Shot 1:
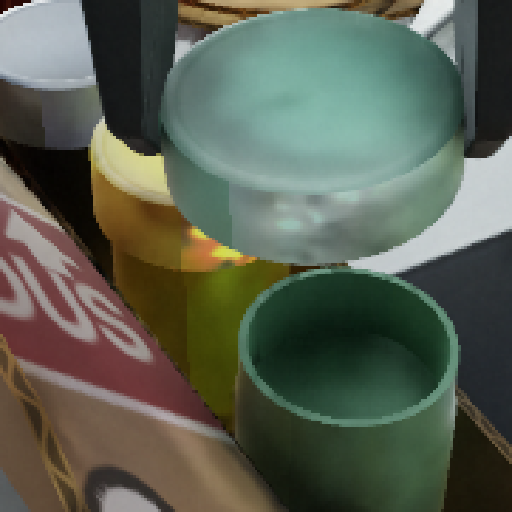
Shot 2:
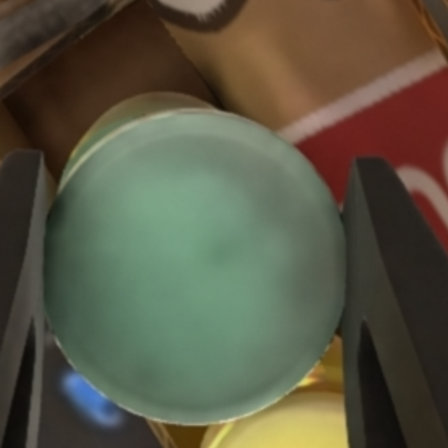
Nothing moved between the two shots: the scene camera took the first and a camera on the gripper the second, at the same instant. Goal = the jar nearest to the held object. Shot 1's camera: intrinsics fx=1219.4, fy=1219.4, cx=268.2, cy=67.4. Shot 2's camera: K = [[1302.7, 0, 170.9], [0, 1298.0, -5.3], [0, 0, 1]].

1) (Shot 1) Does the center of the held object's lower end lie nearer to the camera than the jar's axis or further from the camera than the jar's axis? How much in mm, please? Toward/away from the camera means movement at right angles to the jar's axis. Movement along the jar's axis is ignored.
0.9 mm nearer
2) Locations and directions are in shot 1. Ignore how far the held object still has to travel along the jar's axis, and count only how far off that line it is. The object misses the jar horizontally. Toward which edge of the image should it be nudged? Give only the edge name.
right
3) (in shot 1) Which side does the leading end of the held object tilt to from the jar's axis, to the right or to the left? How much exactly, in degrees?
3° right
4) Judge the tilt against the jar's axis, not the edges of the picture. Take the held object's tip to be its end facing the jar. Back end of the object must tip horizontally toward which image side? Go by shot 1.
Right
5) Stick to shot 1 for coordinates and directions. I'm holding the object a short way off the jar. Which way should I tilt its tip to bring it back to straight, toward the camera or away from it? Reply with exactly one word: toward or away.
toward
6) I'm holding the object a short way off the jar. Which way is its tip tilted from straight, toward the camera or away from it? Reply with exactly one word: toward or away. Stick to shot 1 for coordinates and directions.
away
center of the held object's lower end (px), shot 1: (313, 160)
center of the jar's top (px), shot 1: (348, 340)
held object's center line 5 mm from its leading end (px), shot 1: (312, 121)
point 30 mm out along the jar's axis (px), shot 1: (363, 125)
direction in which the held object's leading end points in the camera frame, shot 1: [0.05, 0.81, 0.59]
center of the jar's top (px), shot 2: (155, 215)
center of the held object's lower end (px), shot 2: (191, 254)
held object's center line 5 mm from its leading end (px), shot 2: (193, 262)
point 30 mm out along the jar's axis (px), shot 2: (142, 270)
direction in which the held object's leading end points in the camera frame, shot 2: [-0.03, 0.05, 1.00]
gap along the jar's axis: 25.9 mm
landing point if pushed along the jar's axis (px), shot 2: (194, 209)
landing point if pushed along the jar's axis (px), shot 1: (306, 343)
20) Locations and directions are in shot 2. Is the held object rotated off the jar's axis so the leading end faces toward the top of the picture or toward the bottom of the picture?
down
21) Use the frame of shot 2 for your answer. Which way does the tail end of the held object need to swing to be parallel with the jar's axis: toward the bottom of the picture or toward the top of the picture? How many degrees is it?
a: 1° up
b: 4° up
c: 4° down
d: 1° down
c
